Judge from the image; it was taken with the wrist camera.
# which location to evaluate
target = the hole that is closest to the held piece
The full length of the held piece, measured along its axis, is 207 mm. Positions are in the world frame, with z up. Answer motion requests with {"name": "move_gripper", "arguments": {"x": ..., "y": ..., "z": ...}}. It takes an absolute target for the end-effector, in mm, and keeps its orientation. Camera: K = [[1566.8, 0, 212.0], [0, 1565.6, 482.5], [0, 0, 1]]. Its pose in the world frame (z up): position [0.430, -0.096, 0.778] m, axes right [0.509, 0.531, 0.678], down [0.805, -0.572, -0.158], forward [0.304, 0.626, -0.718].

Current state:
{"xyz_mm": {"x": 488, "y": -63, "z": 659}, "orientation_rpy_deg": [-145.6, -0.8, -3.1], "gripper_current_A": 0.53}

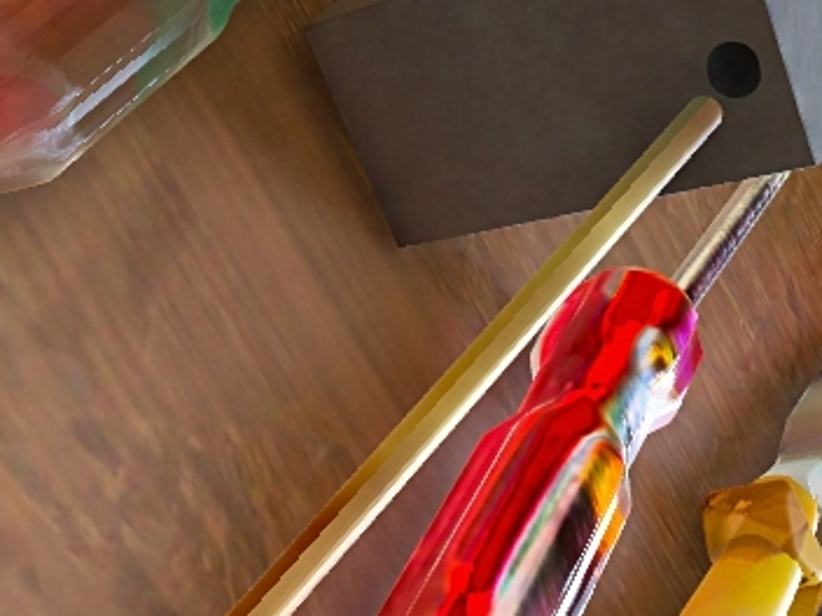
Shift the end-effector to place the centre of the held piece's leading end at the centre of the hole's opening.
{"name": "move_gripper", "arguments": {"x": 487, "y": -52, "z": 659}}
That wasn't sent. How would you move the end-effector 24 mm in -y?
{"name": "move_gripper", "arguments": {"x": 488, "y": -87, "z": 659}}
